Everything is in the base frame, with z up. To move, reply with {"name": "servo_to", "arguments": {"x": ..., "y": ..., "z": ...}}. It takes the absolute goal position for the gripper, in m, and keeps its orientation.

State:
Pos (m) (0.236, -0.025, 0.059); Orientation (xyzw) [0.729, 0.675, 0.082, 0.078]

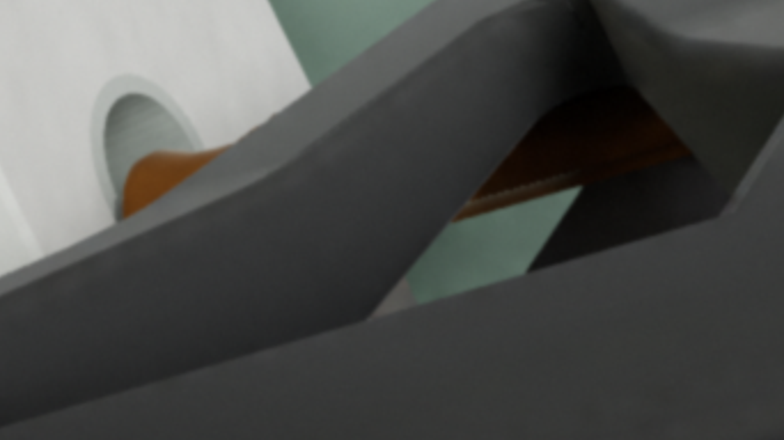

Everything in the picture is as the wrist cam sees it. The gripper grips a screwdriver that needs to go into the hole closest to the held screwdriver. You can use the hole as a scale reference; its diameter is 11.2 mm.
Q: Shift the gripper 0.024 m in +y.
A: {"name": "servo_to", "arguments": {"x": 0.236, "y": -0.001, "z": 0.059}}
